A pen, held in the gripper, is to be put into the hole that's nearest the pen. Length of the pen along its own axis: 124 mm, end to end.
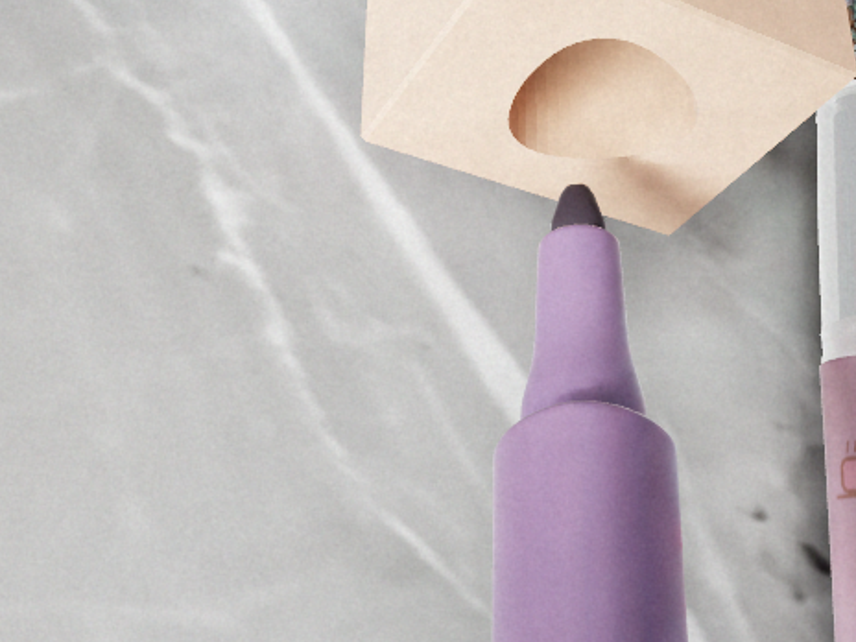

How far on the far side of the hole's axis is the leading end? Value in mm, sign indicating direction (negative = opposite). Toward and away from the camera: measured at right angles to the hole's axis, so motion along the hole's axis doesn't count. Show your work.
Leading end at [577, 181], hole at [602, 106]
Gap along the axis ≈ 5.7 mm
Pushed straight in, it lands at [575, 131]
Its miss has a component of 24.2 px farther from the camera
Scale that way ≈ 6.6 px/mm
Offset = 24.2 / 6.6 = 3.7 mm
Final answer: 3.7
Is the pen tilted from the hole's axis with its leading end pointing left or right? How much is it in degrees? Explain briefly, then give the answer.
Leading end at [577, 181]
30 mm back along its center line: [585, 483]
If it were straight, that would be at [590, 482]
The difference has a component of 5.2 px left
At about 12.18 px/mm, that's 5.2 / 12.18 = 0.4 mm
Its back end leans asin(0.4 / 30) = 1° that way, so its leading end points right
Final answer: right, 1°
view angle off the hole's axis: 52°
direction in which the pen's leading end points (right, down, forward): [-0.02, -0.88, 0.48]
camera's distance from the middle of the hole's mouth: 13.1 cm
